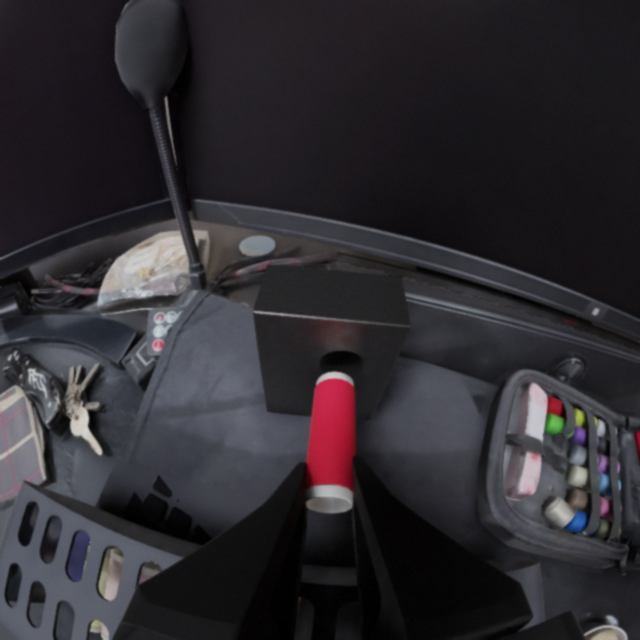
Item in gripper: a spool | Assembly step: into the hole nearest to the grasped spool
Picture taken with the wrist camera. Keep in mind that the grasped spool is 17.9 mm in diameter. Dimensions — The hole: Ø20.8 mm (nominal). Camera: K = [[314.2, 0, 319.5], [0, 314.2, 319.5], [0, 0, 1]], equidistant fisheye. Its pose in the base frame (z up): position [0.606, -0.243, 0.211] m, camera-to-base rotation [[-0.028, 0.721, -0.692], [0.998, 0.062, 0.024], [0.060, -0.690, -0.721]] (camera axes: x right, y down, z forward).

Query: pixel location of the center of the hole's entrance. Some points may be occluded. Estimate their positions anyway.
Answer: (341,364)
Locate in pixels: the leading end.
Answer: (335,384)
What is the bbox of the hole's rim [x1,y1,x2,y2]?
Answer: [319, 350, 364, 377]
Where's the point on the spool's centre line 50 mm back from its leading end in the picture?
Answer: (329,486)
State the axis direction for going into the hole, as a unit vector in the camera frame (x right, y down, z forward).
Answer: [0.07, -0.72, 0.69]
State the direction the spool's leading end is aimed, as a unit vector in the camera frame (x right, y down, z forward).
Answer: [0.07, -0.57, 0.82]
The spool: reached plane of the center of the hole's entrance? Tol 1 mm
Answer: No
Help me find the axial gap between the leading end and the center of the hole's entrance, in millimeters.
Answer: 10.0 mm
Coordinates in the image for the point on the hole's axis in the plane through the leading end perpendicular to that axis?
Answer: (341,382)
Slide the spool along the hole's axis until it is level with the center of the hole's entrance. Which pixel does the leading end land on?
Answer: (335,366)
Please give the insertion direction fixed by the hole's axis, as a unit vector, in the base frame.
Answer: [-1.00, 0.04, 0.00]
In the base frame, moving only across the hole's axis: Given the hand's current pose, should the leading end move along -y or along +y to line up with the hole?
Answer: +y
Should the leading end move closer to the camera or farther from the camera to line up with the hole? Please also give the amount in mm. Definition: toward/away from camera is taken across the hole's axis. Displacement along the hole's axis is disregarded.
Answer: Closer, 1.6 mm
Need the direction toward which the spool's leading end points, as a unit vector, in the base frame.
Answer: [-0.98, 0.05, -0.20]
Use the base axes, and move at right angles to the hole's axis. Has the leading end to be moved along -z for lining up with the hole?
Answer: No
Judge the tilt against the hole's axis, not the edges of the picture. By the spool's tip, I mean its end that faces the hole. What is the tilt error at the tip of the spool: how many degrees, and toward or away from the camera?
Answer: 11° away from the camera
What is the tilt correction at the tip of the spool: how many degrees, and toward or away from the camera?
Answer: 11° toward the camera
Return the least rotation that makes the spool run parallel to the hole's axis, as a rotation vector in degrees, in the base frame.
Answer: [0, 11, 1]
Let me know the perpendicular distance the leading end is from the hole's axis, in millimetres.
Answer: 3.2 mm
